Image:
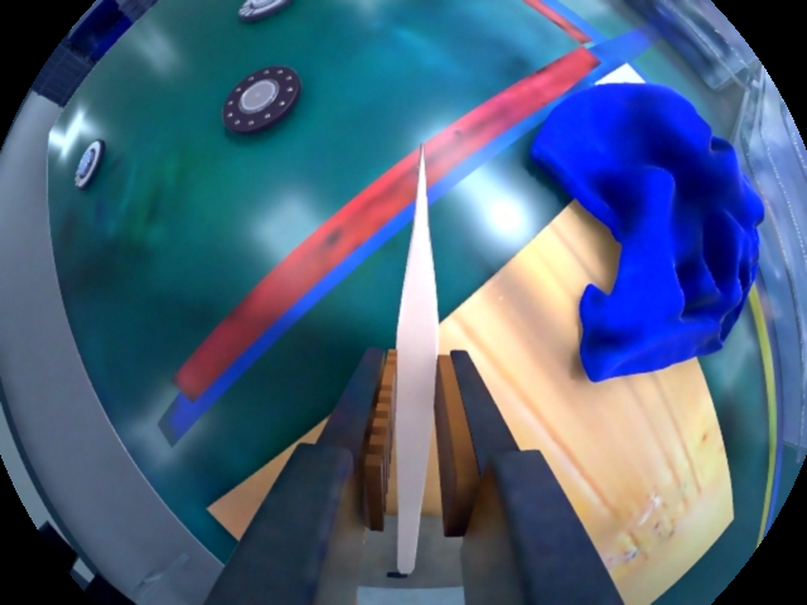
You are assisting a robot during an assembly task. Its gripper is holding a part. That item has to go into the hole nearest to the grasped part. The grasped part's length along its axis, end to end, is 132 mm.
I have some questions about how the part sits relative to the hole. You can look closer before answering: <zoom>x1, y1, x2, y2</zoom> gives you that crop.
<zoom>340, 470, 470, 600</zoom>
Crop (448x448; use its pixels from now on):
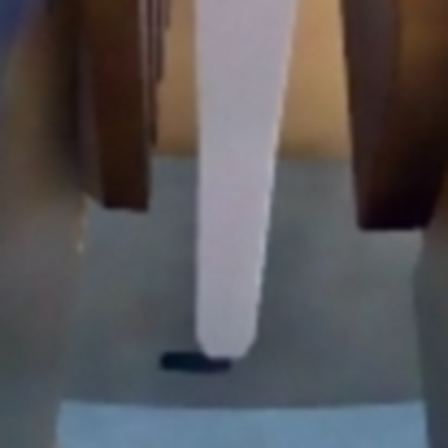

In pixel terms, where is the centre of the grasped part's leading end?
[224, 351]

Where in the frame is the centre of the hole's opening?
[194, 362]

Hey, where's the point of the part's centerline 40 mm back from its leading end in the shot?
[244, 43]

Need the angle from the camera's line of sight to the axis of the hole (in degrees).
38°

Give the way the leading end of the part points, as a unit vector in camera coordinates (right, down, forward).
[-0.04, 1.00, -0.02]

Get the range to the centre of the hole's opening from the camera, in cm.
11.4 cm

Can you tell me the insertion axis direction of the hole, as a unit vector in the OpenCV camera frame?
[-0.03, 1.00, -0.01]

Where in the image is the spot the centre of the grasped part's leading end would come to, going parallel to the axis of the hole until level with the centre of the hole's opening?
[223, 361]

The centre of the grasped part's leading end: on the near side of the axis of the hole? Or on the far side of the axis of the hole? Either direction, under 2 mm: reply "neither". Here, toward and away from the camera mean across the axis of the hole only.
neither

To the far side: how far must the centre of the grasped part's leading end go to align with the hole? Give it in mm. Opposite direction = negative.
-0.4

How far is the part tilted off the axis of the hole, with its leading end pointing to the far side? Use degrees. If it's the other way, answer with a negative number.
-1
